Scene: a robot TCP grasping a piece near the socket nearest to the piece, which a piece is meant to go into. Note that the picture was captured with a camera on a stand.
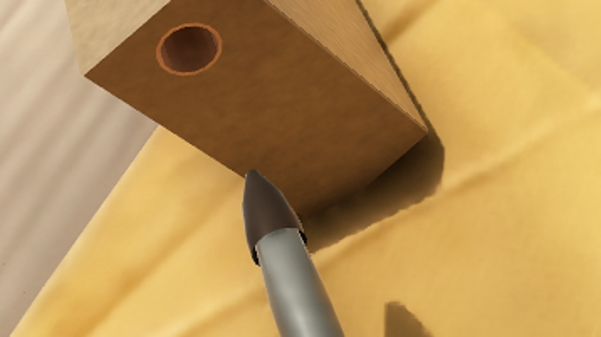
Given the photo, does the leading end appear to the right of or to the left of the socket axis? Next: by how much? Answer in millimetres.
Right, 2 mm
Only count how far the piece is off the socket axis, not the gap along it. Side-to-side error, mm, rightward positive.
2 mm
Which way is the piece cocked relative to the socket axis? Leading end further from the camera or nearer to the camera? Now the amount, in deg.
Nearer, 2.8 deg
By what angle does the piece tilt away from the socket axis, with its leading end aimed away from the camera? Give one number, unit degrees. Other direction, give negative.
-2.8
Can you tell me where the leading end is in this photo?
x=252, y=174
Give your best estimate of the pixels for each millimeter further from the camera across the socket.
7.9
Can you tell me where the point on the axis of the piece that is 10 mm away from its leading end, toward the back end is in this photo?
x=279, y=247
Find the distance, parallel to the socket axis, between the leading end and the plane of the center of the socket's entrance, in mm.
13 mm
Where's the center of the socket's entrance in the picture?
x=189, y=49
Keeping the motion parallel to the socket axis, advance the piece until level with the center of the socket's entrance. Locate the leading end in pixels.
x=222, y=95
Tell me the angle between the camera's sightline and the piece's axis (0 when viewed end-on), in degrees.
45.8 deg
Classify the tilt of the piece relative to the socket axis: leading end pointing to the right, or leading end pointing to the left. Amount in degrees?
Left, 0.3 deg
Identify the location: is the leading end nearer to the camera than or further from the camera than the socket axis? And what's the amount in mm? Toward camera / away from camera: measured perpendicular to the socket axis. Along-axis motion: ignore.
Further, 7 mm
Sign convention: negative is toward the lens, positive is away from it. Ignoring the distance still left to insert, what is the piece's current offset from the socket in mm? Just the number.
7
